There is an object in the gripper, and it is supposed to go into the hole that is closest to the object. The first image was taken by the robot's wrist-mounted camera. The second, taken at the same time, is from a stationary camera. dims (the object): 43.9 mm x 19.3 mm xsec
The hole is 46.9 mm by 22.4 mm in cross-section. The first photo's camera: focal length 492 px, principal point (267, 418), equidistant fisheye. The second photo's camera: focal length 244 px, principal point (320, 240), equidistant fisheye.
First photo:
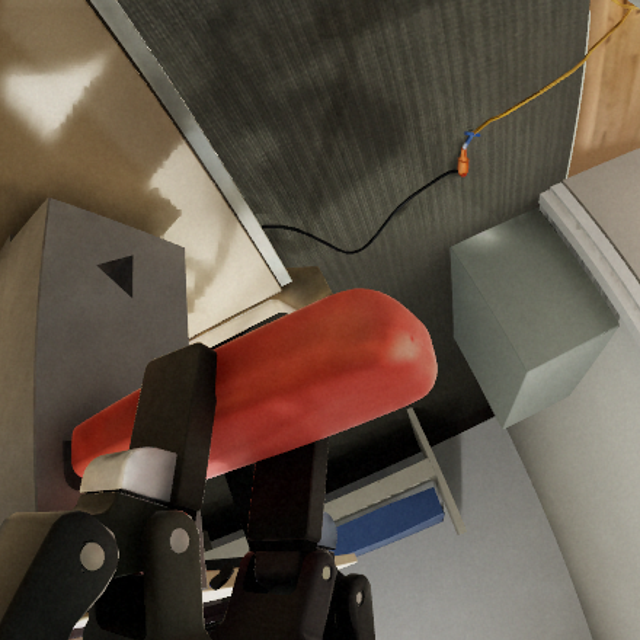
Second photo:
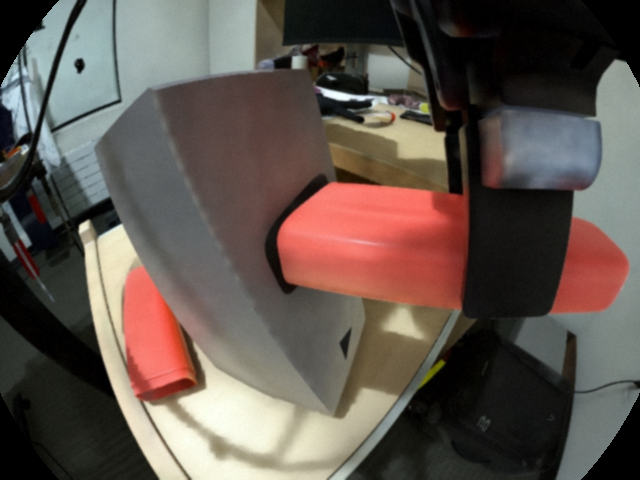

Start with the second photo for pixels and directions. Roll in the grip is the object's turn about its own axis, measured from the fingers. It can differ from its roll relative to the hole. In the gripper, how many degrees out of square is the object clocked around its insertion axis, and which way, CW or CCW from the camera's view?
7° CCW
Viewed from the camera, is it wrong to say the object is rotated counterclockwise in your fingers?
No
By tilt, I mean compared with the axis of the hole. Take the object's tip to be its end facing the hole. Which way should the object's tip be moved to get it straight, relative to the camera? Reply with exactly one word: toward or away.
away
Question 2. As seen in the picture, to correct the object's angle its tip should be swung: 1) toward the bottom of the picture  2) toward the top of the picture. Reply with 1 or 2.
1
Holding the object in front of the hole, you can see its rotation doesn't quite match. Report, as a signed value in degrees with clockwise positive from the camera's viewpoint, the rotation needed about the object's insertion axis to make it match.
-8 degrees
